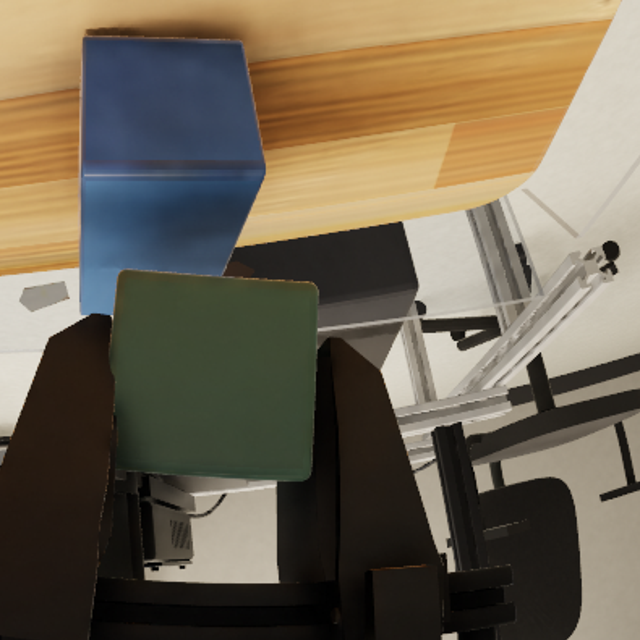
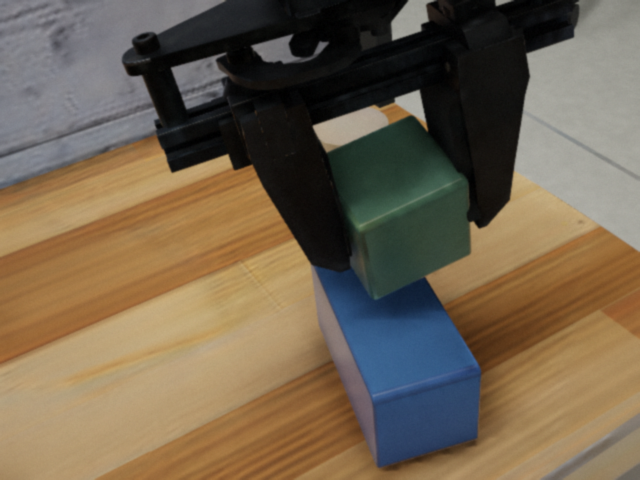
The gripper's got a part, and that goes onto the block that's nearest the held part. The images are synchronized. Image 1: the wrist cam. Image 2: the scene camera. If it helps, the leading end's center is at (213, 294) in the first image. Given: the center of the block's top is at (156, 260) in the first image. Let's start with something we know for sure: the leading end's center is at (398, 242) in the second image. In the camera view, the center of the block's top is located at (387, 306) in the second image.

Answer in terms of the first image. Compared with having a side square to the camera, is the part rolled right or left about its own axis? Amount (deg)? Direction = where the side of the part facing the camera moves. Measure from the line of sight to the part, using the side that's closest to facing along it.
Right, 2.4°
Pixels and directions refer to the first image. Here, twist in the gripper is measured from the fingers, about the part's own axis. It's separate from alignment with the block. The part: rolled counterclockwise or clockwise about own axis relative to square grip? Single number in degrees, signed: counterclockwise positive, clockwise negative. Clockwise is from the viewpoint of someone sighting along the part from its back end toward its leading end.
7.2
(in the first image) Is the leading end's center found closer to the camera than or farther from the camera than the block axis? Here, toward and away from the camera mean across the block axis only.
Closer
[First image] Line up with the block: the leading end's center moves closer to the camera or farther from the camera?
Farther
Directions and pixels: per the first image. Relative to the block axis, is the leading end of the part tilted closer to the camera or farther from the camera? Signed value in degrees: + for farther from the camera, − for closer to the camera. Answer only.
-10.3
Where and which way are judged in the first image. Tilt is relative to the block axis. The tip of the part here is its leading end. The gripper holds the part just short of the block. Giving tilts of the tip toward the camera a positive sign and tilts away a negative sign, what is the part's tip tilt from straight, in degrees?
+10.3°
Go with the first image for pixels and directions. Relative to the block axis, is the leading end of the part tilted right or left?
Right
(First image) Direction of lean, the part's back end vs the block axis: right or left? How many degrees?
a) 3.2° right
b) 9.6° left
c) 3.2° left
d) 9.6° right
b
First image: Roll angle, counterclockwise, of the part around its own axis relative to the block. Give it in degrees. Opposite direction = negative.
6.8
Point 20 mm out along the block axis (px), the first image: (164, 361)
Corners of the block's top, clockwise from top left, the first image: (79, 173), (269, 173), (207, 315), (79, 318)
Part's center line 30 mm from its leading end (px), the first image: (201, 472)
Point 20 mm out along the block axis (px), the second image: (383, 249)
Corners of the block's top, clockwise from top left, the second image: (308, 255), (399, 232), (482, 368), (371, 399)
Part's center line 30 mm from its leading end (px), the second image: (387, 169)
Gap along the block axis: 11.9 mm
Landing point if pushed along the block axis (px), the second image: (400, 275)
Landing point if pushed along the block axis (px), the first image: (206, 232)
